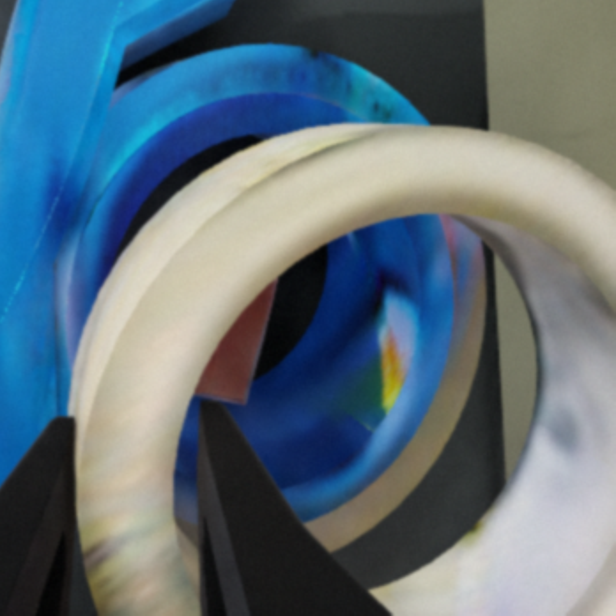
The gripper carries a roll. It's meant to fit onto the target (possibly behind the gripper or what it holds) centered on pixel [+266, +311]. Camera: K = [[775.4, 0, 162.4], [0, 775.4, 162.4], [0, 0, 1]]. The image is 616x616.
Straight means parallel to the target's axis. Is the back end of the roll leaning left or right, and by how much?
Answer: Right, 5°
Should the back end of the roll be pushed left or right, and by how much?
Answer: Left, 5°
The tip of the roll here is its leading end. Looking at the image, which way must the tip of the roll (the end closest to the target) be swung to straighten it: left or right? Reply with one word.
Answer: right
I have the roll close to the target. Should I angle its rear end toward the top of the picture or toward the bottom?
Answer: Top
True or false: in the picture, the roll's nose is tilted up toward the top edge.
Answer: True
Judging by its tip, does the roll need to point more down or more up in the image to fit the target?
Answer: down
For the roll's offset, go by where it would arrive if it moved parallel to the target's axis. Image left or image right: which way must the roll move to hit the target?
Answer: Image left
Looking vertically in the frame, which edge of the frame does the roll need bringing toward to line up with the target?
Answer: The top edge
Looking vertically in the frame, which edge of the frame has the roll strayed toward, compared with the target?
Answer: The bottom edge
